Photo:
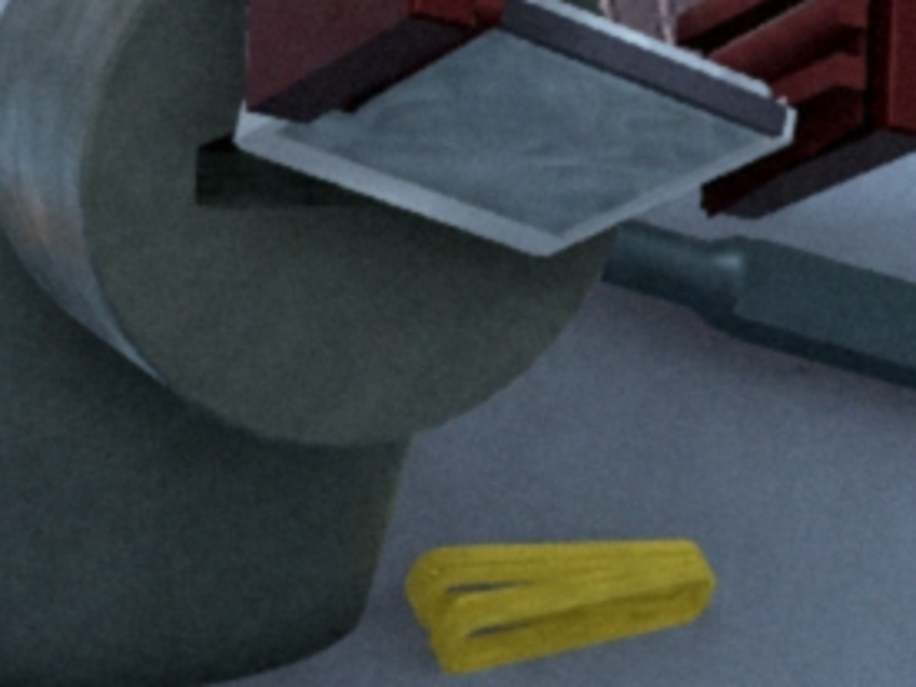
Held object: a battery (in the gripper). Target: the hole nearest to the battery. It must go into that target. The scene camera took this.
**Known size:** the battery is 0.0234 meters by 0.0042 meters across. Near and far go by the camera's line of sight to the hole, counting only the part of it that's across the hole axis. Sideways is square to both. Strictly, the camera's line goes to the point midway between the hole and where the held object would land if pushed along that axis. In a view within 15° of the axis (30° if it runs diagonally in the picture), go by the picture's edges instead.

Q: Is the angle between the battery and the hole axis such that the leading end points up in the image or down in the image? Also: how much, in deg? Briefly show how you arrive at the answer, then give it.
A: Leading end at [396, 181]
30 mm back along its center line: [628, 59]
If it were straight, that would be at [592, 285]
The difference has a component of 217.2 px up in the image
At about 16.69 px/mm, that's 217.2 / 16.69 = 13.0 mm
Its back end leans asin(13.0 / 30) = 26° that way, so its leading end points down in the image
=> 26° down
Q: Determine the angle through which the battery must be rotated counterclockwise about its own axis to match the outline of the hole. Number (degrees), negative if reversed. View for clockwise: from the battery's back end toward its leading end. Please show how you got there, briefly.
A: Across its leading end, its midline runs from [391, 203] to [400, 159]
Matched to the hole, that would run from [399, 204] to [393, 158]
So it's rolled about 21° clockwise
=> 21
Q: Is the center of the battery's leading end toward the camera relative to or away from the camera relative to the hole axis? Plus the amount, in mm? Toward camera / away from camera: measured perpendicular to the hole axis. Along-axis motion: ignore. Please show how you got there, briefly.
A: Leading end at [396, 181], hole at [372, 166]
Gap along the axis ≈ 7.5 mm
Pushed straight in, it lands at [352, 158]
Its miss has a component of 20.8 px toward the camera
Scale that way ≈ 13.55 px/mm
Offset = 20.8 / 13.55 = 1.5 mm
=> 1.5 mm toward
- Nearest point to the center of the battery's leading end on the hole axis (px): [415, 189]
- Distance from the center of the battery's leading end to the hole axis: 1.5 mm
